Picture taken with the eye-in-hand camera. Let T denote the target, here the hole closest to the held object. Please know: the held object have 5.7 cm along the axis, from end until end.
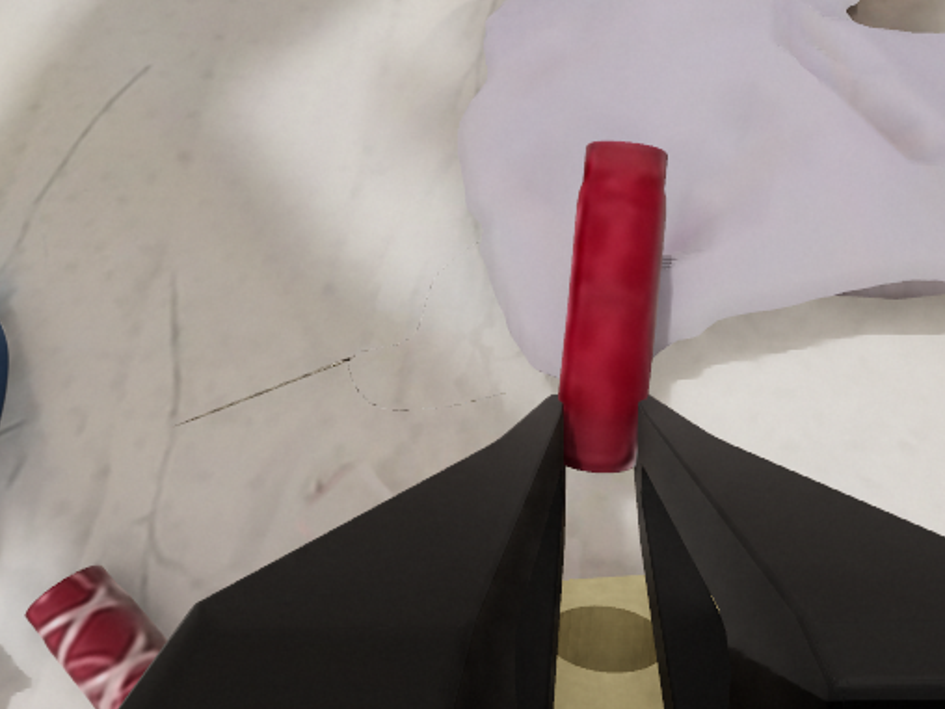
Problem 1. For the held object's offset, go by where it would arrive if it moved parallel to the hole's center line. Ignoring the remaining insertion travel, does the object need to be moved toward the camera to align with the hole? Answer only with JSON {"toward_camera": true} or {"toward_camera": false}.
{"toward_camera": false}
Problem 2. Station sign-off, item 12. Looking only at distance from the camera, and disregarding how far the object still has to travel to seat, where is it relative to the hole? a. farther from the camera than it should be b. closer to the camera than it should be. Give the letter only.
b
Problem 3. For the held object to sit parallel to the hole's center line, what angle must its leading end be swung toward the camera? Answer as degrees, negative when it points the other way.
3
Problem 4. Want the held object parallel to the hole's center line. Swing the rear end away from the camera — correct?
yes
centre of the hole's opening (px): (606, 636)
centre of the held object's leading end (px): (596, 460)
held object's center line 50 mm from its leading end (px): (623, 188)
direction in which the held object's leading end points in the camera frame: [-0.10, 1.00, 0.02]
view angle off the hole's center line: 60°
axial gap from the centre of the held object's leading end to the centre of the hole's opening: 32 mm
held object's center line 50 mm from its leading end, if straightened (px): (623, 191)
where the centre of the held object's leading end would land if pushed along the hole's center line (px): (578, 638)
